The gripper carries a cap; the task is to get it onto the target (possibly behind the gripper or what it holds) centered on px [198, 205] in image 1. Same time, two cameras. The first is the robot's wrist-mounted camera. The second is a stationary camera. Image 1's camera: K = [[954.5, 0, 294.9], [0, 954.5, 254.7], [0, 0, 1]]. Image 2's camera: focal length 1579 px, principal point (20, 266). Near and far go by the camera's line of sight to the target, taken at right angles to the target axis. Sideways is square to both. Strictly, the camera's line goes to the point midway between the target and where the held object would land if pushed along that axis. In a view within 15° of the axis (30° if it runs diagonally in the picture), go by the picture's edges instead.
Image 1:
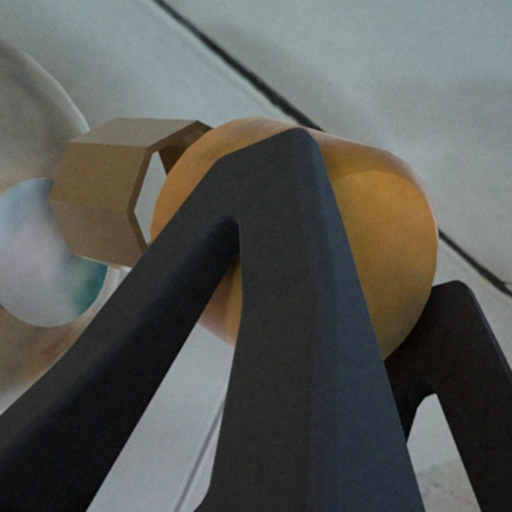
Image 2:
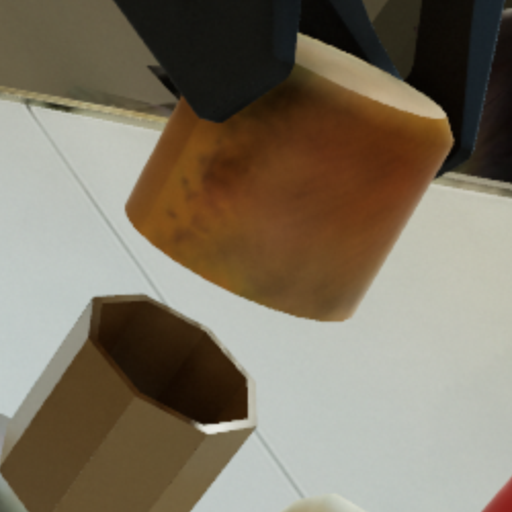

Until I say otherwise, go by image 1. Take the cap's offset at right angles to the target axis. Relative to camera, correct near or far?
Far
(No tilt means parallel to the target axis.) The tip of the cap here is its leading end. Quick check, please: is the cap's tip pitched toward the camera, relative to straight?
No
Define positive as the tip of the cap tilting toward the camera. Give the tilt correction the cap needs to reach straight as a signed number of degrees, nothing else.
5.0
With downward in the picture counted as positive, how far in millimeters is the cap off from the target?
+2.0 mm
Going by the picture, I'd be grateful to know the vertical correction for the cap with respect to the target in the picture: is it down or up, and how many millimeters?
Up, 2.0 mm
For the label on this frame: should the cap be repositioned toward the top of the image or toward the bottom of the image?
Top
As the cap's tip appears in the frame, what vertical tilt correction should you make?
Tip tilted down
